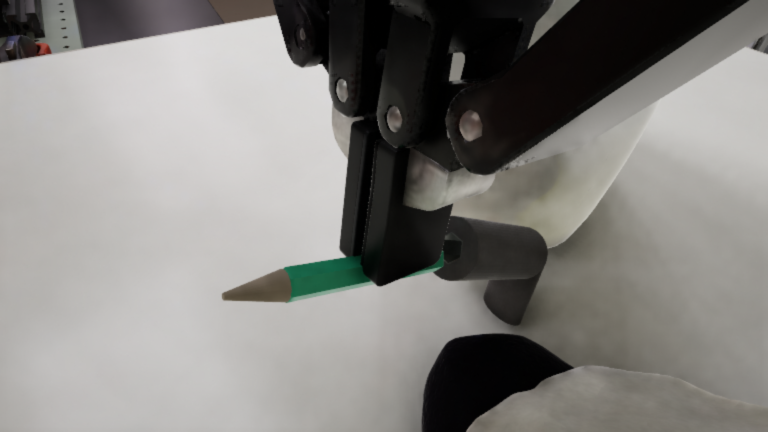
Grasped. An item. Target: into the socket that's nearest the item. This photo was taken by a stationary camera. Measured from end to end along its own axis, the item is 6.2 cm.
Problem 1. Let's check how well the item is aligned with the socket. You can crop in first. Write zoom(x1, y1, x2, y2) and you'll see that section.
zoom(400, 190, 500, 290)
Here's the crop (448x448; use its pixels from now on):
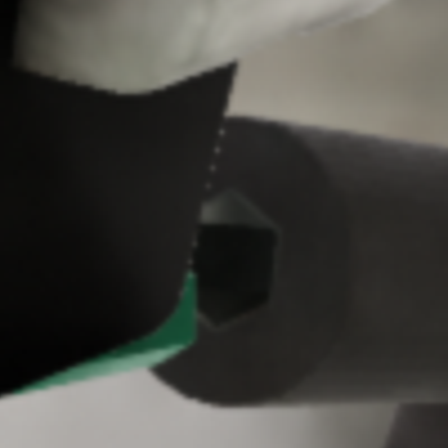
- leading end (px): (158, 300)
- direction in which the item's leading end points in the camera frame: [0.78, -0.08, 0.62]
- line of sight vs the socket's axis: 33°
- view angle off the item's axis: 47°
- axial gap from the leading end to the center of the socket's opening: 8.1 mm
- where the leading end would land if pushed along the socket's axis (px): (228, 303)
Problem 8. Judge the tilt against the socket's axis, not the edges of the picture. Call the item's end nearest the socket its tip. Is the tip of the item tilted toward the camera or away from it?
toward
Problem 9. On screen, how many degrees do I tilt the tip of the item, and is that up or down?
9°, down
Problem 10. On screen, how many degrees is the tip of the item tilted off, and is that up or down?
9°, up
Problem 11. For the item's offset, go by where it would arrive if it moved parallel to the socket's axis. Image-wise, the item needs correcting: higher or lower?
Higher
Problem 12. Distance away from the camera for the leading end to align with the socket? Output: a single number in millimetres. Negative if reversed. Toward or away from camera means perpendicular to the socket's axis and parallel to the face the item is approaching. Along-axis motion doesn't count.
+0.5
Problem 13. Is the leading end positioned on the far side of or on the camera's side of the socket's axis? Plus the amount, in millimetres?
camera's side, 0.5 mm
